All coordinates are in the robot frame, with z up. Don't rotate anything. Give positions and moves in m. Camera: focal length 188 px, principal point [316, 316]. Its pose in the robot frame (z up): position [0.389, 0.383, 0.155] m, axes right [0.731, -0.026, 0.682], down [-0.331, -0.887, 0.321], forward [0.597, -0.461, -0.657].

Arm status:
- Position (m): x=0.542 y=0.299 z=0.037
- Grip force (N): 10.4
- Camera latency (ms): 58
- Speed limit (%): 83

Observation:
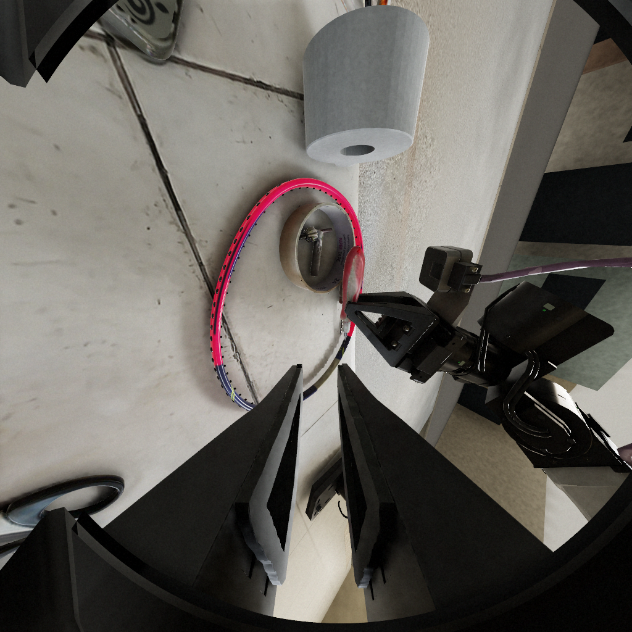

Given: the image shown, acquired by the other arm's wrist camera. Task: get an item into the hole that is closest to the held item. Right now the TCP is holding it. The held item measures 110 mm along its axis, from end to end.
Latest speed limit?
83%

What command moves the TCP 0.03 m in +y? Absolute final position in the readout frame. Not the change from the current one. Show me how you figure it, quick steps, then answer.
Now at x=0.542 y=0.299 z=0.037
Move by x=0.000 y=0.030 z=0.000
x: 0.542 + 0.000 = 0.542
y: 0.299 + 0.030 = 0.329
z: 0.037 + 0.000 = 0.037
So: x=0.542 y=0.329 z=0.037
